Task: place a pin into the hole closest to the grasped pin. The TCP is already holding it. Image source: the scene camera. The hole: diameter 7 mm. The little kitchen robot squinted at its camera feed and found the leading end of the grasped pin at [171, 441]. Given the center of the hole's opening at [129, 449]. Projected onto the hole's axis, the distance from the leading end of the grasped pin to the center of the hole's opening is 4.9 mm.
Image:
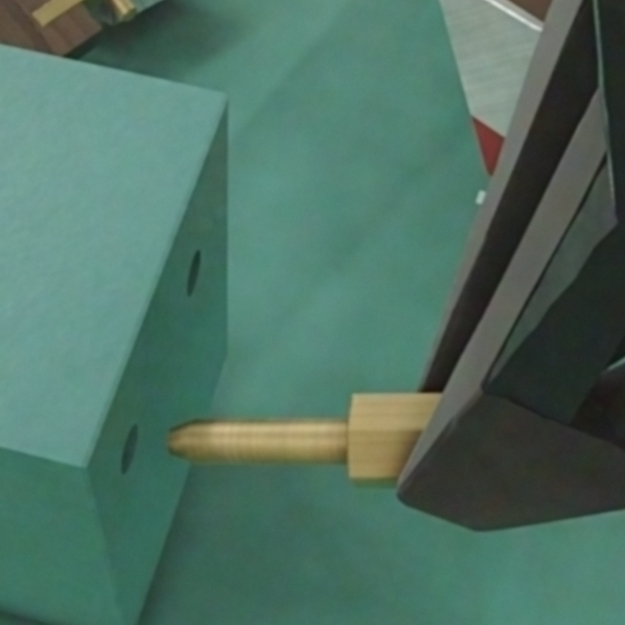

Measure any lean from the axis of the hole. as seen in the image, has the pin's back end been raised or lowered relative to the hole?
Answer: it's been raised.
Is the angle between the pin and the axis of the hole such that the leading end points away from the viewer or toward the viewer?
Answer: away
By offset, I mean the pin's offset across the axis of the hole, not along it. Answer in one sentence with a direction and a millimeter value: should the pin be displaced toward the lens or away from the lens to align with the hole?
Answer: It should be displaced 1.6 mm toward the lens.
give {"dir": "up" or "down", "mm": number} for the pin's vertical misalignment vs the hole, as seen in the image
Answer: {"dir": "up", "mm": 2.3}
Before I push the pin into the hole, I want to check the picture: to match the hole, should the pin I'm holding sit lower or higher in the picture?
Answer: lower
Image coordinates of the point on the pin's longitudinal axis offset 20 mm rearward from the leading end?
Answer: [318, 441]
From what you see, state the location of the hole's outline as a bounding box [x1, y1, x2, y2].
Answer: [121, 423, 138, 474]
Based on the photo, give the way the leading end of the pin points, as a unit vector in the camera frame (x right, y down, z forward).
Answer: [-0.97, -0.01, 0.24]
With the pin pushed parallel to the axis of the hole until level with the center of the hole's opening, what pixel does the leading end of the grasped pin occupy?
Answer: [136, 432]
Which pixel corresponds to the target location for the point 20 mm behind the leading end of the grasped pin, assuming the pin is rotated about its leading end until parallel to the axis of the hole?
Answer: [316, 477]
